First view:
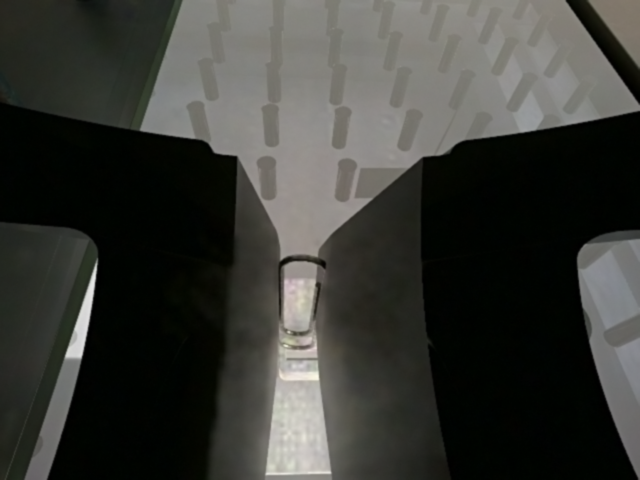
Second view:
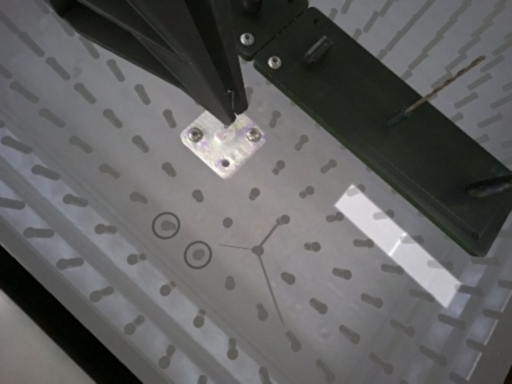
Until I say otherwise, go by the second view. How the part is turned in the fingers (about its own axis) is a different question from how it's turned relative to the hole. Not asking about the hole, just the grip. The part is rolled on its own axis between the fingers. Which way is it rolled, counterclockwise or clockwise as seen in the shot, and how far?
Clockwise, 6°
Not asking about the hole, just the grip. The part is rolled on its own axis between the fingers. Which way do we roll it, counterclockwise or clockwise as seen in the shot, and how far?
Counterclockwise, 6°
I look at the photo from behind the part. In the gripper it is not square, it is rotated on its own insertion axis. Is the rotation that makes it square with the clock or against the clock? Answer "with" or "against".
against
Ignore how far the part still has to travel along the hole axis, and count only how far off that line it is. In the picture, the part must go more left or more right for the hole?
More left
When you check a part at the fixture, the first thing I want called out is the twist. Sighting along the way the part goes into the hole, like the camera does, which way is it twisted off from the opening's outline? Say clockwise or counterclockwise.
clockwise
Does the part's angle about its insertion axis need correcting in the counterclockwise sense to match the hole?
Yes.
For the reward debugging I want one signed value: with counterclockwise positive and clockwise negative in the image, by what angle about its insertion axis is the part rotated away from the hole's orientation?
-6°
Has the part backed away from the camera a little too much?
Yes
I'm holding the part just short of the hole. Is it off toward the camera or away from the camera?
It's off away from the camera.
